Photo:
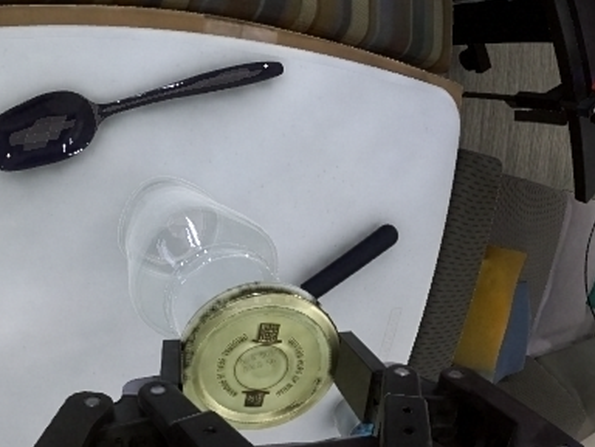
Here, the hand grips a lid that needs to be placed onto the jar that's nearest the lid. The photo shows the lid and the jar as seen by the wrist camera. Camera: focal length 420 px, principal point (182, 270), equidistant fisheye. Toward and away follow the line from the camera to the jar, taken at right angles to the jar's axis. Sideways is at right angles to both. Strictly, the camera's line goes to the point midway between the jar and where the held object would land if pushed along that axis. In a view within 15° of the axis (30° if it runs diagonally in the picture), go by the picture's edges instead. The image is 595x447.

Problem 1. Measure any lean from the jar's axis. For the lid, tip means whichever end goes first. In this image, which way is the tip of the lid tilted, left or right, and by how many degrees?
Right, 10 degrees
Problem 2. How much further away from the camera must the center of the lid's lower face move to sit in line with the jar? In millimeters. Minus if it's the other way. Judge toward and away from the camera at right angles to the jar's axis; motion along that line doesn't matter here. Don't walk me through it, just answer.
0.6
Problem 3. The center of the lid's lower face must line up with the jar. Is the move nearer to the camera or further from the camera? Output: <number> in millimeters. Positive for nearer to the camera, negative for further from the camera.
-0.6
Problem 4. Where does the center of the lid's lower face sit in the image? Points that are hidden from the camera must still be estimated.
(257, 354)
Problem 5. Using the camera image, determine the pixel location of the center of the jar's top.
(229, 311)
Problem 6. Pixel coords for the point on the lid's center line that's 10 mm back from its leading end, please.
(262, 368)
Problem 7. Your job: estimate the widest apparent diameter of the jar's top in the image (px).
120 px
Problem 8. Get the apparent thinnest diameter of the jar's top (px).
101 px
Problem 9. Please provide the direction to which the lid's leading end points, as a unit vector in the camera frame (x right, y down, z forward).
[-0.02, -0.37, 0.93]
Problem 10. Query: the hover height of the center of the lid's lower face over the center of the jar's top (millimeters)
40.6 mm
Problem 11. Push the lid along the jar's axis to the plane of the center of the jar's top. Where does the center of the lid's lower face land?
(227, 311)
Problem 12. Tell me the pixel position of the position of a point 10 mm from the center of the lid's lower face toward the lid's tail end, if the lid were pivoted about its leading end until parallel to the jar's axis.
(267, 367)
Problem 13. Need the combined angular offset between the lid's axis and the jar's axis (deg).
11°
